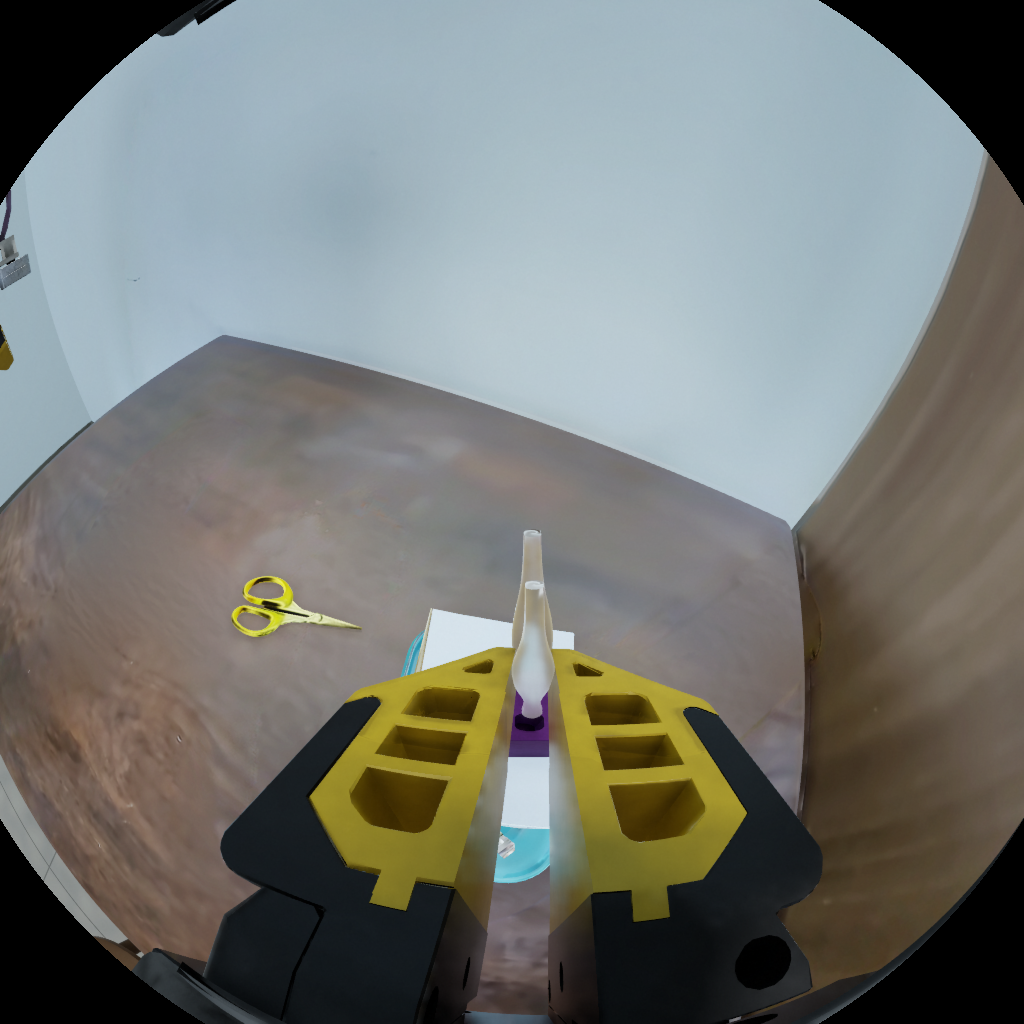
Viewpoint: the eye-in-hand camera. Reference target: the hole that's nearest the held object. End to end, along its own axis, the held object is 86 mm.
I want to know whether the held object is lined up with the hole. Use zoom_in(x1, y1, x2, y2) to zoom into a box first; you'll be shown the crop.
zoom_in(470, 660, 570, 760)
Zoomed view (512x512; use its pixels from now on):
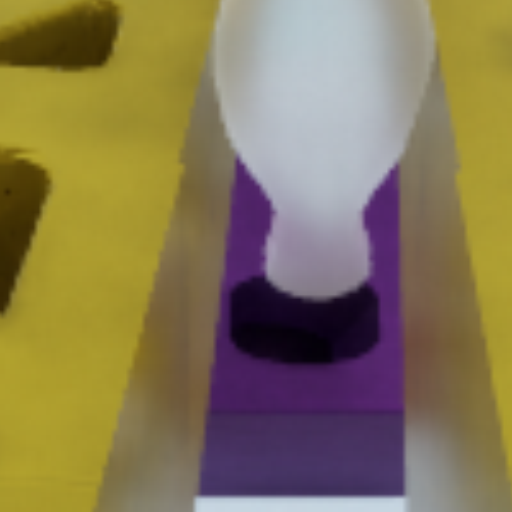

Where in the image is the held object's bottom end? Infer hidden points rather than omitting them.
[317, 281]

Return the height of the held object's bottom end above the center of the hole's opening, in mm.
2.8

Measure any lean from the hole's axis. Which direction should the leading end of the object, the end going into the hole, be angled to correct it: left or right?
left

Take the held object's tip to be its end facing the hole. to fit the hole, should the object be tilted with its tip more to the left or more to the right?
left

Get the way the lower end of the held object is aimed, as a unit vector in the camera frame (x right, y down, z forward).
[0.04, 0.67, 0.74]

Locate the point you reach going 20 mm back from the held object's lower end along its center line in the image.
[318, 194]

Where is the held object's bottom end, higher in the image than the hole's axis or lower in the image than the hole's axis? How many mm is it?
1.7 mm higher

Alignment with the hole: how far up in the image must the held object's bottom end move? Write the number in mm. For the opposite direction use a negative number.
-1.7

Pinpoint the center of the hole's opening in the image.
[304, 317]

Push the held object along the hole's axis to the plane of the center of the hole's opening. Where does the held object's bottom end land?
[309, 291]
